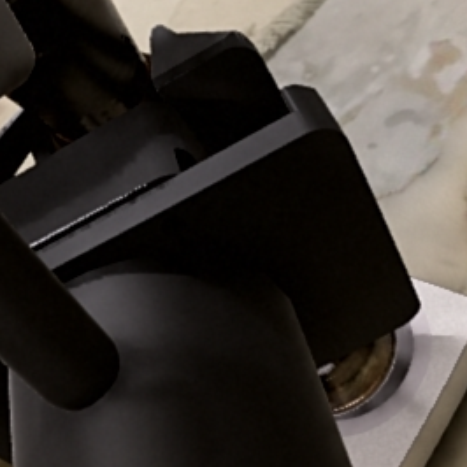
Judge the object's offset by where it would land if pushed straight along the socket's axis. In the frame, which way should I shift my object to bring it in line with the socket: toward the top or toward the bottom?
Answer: top

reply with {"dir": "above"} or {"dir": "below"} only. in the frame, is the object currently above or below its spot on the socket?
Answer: {"dir": "below"}

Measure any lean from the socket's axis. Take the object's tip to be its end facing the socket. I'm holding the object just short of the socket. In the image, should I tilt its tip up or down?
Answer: Down

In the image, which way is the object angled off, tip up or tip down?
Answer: Tip up

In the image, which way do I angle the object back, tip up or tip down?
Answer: Tip down

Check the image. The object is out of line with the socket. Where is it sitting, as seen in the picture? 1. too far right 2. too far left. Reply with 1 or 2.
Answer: 2

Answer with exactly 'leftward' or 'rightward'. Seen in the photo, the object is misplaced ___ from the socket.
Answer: leftward
